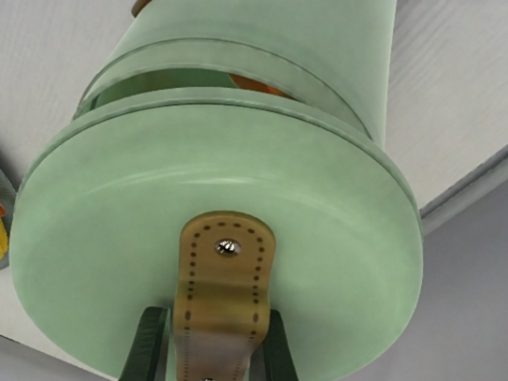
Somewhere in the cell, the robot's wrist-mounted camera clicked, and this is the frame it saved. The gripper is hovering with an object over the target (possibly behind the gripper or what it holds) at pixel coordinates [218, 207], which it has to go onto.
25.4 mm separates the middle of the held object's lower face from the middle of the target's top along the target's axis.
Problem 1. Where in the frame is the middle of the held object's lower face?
(222, 255)

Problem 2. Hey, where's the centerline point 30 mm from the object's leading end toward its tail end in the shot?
(215, 346)

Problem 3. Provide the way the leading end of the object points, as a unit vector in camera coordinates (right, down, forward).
[0.01, -0.79, 0.61]

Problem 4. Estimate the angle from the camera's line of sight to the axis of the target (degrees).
47°

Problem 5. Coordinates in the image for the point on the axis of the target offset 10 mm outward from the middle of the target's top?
(210, 230)

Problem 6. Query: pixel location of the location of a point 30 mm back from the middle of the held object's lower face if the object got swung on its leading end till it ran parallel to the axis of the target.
(195, 344)

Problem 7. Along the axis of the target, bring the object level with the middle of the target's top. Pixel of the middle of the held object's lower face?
(240, 195)

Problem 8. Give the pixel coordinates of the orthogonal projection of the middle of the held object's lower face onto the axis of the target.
(198, 267)

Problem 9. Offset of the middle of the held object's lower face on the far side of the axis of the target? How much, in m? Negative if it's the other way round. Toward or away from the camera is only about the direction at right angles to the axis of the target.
-0.009

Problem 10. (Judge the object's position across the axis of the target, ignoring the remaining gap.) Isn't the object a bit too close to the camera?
Yes

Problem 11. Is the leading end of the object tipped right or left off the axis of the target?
left
